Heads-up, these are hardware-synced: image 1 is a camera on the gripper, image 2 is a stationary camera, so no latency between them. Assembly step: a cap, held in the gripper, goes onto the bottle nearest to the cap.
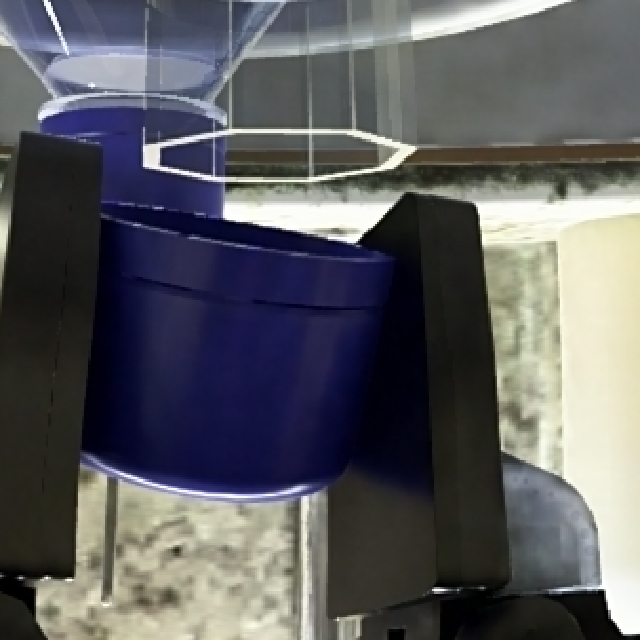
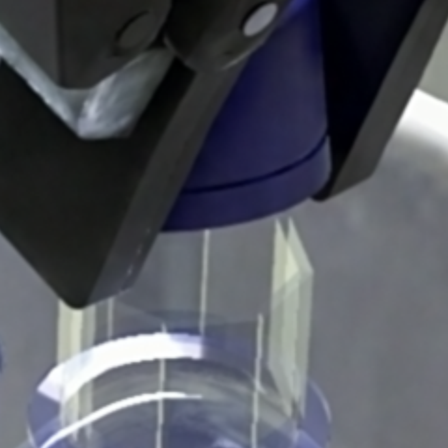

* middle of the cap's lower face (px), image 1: (230, 229)
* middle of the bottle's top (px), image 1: (275, 158)
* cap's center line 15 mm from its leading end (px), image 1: (201, 382)
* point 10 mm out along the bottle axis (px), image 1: (276, 266)
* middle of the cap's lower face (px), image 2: (177, 176)
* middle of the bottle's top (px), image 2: (187, 255)
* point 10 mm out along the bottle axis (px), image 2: (190, 176)
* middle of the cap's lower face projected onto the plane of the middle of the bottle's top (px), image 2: (175, 224)
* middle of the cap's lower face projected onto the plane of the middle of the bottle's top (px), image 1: (230, 165)
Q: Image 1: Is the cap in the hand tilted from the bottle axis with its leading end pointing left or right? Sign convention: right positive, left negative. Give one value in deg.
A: 10
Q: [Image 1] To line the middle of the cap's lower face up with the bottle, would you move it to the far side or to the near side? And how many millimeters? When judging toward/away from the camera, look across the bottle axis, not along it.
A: 3.5 mm to the near side
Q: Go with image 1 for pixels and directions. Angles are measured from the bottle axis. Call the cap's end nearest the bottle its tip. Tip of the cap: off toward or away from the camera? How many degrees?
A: Toward, 11°
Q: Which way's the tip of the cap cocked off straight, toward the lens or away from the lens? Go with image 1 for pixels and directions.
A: Toward
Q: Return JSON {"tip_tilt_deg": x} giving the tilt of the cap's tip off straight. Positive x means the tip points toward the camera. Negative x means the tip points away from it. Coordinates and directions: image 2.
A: {"tip_tilt_deg": 14}
